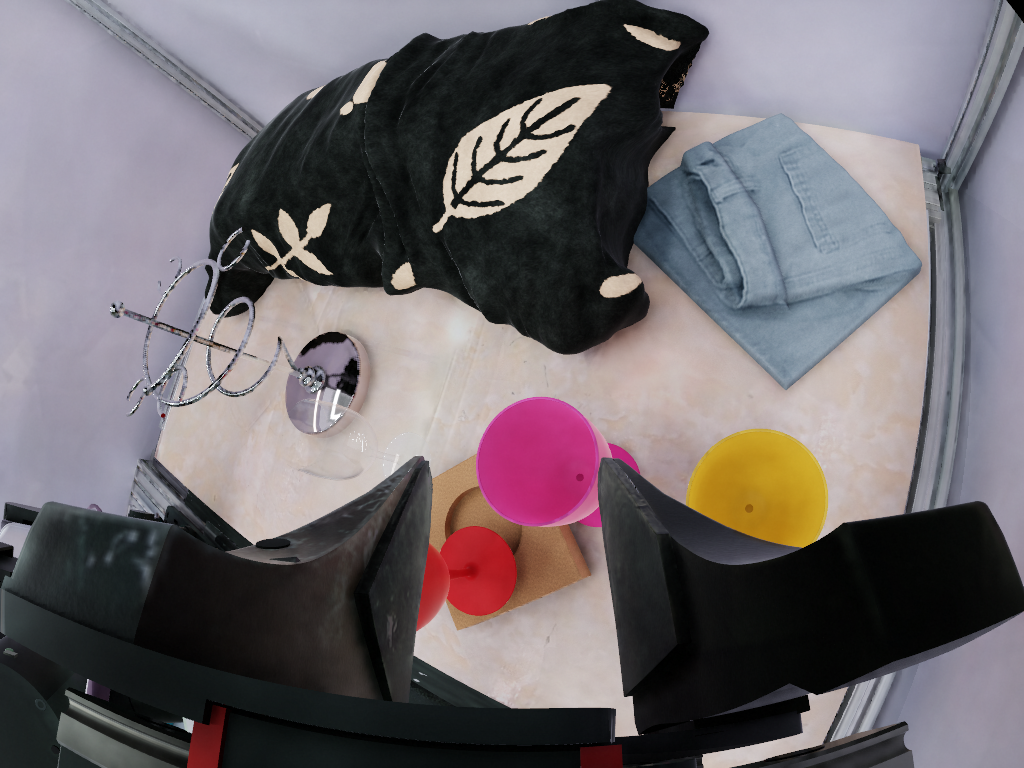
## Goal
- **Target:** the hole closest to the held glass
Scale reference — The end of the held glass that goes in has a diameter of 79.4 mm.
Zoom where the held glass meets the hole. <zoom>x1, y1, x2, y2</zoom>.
<zoom>350, 448, 670, 768</zoom>
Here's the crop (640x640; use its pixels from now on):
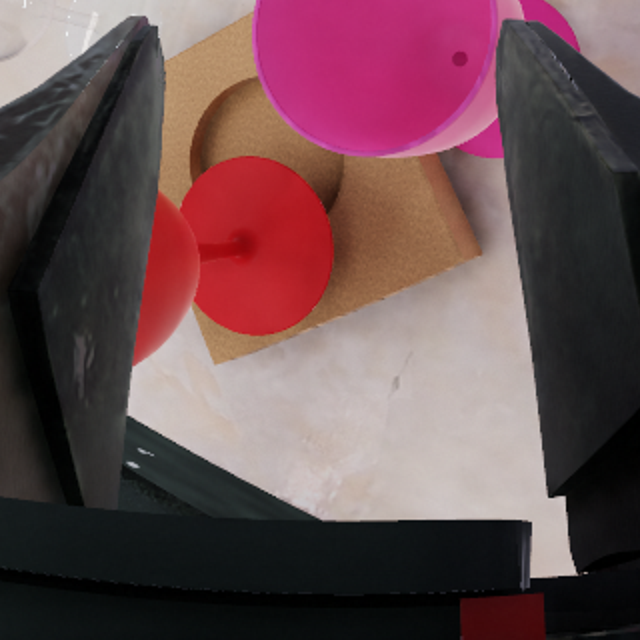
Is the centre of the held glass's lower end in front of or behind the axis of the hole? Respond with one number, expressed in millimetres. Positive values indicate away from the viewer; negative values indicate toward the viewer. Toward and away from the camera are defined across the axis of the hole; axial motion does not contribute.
-9.1
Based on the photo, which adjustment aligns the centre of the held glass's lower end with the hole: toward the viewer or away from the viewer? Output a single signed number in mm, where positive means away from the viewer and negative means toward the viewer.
+9.1
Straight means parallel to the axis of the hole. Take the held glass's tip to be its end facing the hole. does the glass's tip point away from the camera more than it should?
no
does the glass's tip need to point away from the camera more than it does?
yes
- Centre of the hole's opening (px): (263, 161)
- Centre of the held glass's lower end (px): (251, 246)
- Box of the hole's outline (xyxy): [189, 75, 344, 247]
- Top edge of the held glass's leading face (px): (247, 156)
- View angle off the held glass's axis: 30.8°
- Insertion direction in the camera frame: [0.41, 0.28, 0.87]
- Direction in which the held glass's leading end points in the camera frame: [0.44, 0.25, 0.86]
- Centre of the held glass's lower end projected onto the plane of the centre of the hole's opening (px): (284, 242)
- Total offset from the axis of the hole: 39.6 mm
